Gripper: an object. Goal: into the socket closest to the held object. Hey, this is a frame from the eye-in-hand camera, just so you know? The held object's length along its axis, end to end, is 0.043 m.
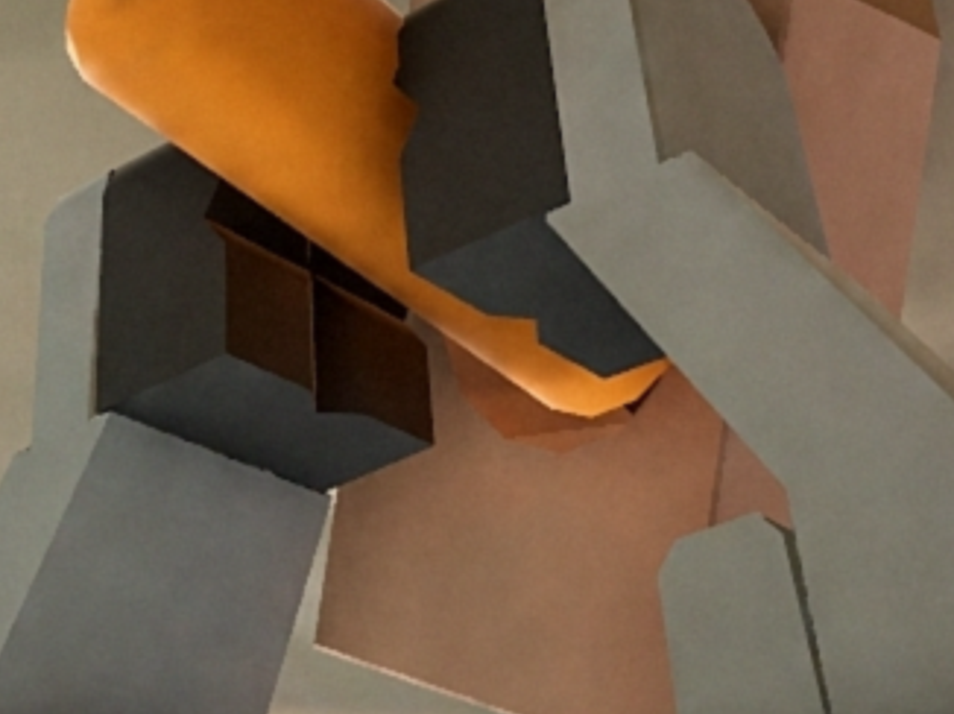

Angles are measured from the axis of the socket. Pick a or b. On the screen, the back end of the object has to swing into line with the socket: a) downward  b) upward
a
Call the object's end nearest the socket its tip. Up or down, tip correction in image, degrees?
Up 26°
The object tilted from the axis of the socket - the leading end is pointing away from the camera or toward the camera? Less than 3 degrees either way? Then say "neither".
Toward
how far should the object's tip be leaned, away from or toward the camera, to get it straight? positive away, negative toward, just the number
+9°
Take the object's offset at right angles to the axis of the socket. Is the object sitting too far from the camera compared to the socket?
No
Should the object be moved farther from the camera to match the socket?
Yes
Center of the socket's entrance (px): (552, 319)
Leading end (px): (616, 332)
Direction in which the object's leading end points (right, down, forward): [0.58, 0.50, 0.64]
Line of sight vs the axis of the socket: 29 degrees
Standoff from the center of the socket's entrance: 2.5 mm
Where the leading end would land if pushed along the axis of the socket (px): (633, 332)
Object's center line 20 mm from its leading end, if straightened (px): (454, 337)
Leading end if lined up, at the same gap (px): (534, 319)
